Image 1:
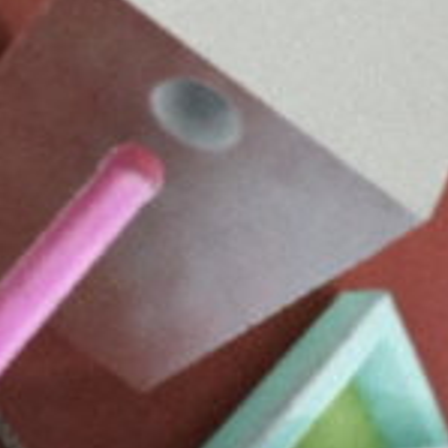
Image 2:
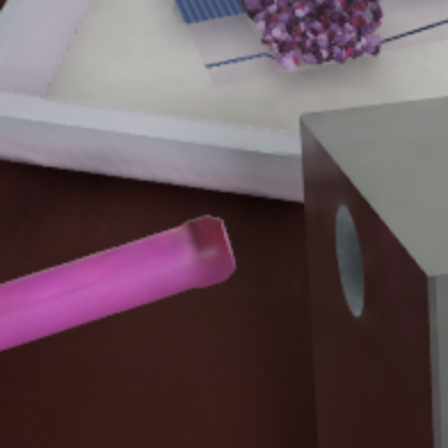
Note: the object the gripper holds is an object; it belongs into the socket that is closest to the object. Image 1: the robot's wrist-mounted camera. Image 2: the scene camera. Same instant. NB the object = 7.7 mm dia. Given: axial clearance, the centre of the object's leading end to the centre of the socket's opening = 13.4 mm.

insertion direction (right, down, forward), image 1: [0.50, -0.69, 0.52]
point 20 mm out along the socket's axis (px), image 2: (177, 286)
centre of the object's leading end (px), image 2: (228, 243)
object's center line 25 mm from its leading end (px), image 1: (25, 297)
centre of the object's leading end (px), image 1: (144, 159)
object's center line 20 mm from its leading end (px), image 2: (59, 298)

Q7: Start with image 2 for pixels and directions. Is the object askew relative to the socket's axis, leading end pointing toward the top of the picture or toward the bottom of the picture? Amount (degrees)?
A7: up, 10°
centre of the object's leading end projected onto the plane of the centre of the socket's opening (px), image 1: (186, 91)
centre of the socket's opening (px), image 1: (194, 114)

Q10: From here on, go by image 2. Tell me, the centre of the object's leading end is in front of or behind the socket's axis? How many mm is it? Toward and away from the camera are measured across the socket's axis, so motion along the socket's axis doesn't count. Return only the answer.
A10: behind, 1.9 mm

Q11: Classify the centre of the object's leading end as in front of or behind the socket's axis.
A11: behind

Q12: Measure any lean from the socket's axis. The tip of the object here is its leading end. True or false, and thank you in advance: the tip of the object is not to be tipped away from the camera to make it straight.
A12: False

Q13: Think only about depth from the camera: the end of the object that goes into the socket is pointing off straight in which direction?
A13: Toward the camera
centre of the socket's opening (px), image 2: (349, 260)
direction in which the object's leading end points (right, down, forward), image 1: [0.65, -0.70, 0.31]
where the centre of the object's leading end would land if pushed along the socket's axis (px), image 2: (341, 227)
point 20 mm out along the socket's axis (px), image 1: (132, 217)

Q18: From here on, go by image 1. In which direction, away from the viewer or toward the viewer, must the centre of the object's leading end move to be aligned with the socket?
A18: away

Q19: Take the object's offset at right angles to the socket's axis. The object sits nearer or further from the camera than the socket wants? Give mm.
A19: Nearer, 3.5 mm.

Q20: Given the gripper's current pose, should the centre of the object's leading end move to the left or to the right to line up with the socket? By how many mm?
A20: right, 2.7 mm

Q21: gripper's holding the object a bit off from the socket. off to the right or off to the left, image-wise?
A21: to the left
